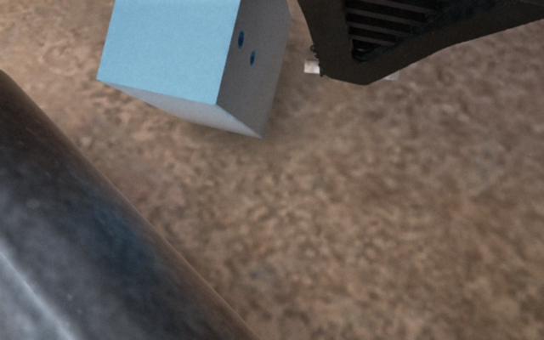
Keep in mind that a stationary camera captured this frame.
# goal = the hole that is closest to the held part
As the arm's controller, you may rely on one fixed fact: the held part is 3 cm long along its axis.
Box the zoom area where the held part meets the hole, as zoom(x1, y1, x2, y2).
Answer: zoom(230, 0, 330, 100)
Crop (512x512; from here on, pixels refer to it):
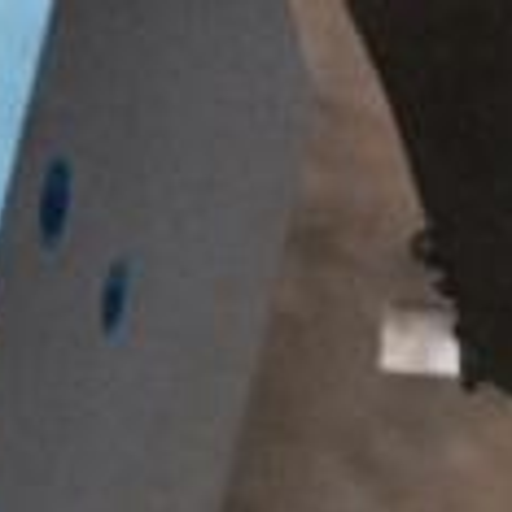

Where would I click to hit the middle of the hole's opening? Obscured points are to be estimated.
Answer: x=114, y=294

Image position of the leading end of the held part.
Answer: x=381, y=333

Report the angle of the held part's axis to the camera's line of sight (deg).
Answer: 88 degrees

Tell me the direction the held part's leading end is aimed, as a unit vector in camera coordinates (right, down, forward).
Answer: [-0.99, -0.10, 0.08]

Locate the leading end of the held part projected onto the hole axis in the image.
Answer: x=374, y=345

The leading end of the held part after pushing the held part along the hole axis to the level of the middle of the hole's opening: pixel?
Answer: x=124, y=283

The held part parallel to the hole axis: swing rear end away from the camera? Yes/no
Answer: No

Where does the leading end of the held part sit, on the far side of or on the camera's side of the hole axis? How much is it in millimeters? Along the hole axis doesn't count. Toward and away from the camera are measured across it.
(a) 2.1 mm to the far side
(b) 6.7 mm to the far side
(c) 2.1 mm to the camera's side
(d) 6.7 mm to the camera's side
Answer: a

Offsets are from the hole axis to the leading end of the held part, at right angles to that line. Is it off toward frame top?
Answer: Yes

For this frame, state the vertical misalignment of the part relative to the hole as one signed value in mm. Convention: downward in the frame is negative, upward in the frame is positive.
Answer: +0.8 mm

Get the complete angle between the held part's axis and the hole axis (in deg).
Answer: 8 degrees

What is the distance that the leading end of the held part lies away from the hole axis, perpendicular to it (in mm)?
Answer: 2.2 mm
